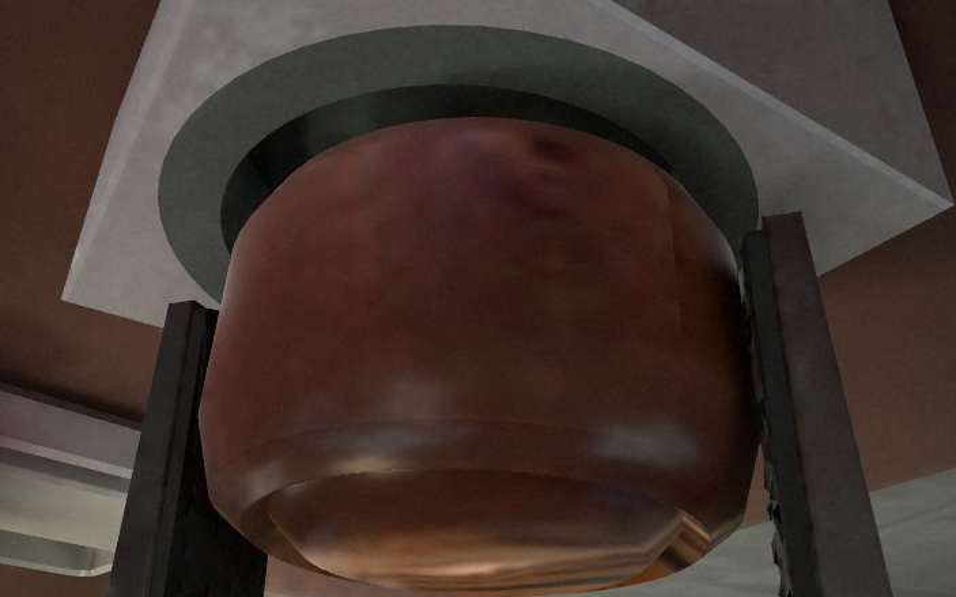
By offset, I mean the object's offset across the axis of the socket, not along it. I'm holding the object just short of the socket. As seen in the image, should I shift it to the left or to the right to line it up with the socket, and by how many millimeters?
To the left, 3.7 mm
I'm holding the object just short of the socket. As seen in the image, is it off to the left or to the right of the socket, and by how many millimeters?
To the right, 3.7 mm
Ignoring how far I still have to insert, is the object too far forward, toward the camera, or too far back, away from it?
It's too far forward.
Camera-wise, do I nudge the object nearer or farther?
farther
